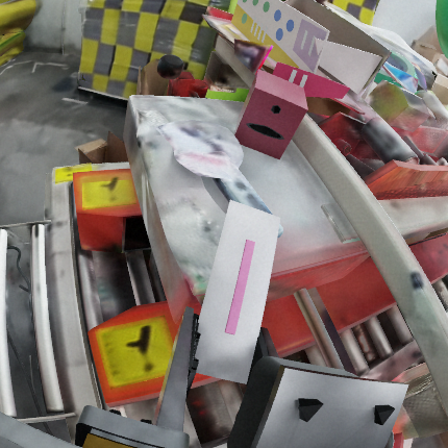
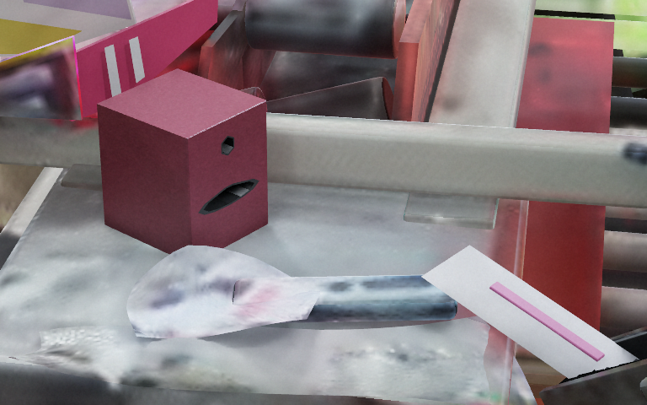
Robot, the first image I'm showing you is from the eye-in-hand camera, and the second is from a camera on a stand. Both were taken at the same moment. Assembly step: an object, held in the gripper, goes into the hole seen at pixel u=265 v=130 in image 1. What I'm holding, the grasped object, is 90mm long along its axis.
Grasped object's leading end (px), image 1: (255, 208)
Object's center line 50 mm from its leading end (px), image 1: (236, 296)
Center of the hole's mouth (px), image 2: (229, 195)
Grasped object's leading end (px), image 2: (445, 260)
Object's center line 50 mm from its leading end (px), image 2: (555, 335)
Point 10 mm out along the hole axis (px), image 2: (247, 202)
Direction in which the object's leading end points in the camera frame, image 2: [-0.74, -0.51, 0.43]
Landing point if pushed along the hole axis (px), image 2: (218, 170)
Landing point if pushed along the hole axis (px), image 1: (265, 115)
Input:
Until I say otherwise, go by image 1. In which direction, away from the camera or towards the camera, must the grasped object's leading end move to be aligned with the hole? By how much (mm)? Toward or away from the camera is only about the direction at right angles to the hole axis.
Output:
Away, 14.6 mm
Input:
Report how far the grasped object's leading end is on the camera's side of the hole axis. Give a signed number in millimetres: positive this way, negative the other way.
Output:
14.6
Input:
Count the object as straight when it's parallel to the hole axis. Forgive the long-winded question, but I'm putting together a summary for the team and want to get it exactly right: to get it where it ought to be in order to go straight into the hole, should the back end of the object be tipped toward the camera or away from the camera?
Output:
Toward
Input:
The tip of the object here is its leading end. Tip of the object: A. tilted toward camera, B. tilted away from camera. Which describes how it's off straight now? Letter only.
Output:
A
